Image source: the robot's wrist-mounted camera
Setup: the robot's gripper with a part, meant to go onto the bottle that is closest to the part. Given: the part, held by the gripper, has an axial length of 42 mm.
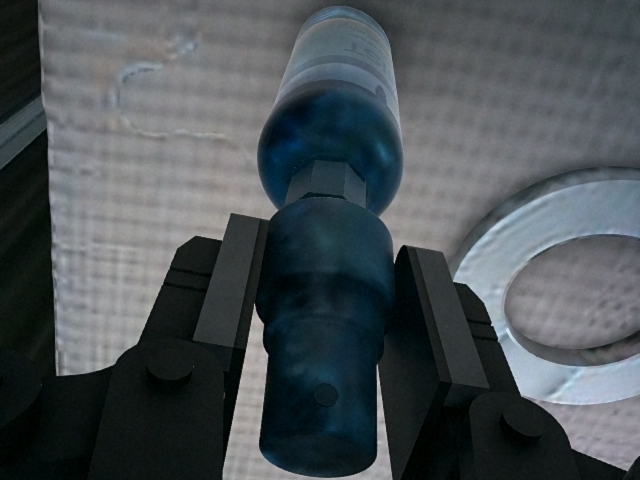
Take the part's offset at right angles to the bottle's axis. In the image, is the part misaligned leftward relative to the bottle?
No
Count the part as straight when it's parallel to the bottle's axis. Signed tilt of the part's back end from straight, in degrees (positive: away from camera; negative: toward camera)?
+15°
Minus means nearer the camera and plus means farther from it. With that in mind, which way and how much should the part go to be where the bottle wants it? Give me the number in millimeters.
+7.1 mm
